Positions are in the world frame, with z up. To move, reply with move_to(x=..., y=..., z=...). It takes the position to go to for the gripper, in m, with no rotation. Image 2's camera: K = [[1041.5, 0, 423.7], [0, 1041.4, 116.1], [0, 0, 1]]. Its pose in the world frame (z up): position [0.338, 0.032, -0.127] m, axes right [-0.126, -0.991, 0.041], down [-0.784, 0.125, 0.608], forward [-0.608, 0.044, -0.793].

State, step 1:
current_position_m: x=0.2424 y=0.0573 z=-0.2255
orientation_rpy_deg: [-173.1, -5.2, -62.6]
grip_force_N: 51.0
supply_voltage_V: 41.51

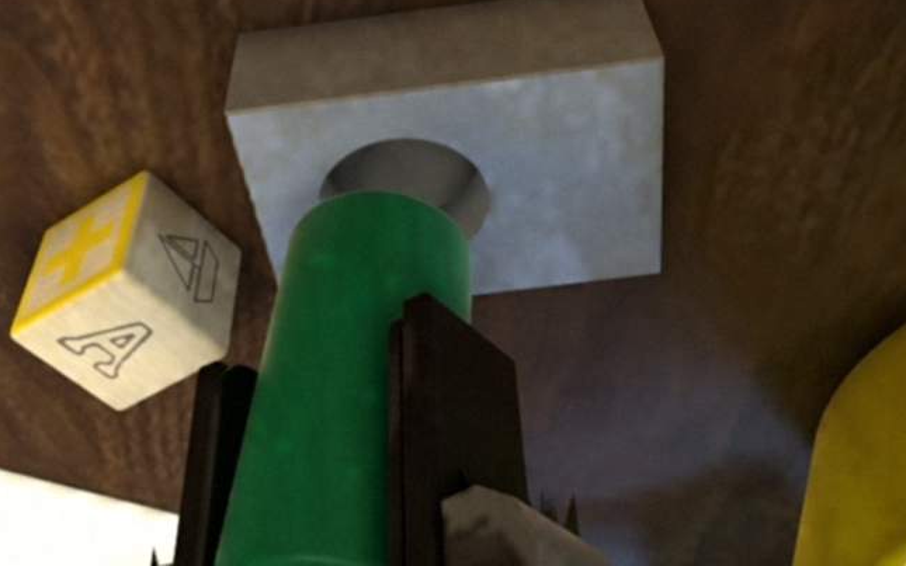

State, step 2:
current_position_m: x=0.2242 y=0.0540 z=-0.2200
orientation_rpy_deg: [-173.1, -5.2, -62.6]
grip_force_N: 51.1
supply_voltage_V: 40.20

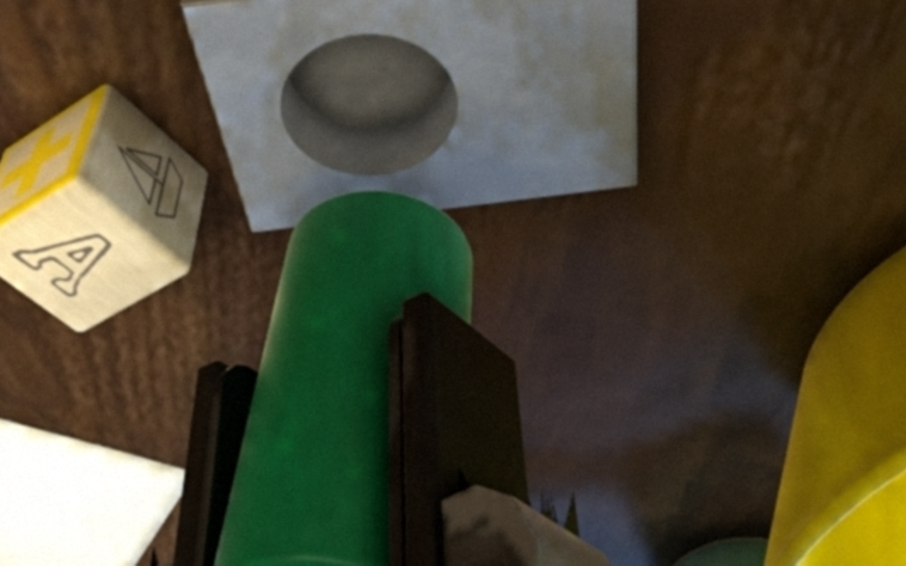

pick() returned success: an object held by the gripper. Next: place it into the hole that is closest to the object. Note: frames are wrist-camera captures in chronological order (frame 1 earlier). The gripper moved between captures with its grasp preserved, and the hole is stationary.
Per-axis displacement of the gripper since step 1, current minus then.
x=-0.0182 y=-0.0033 z=0.0055

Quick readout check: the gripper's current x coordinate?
0.2242 m
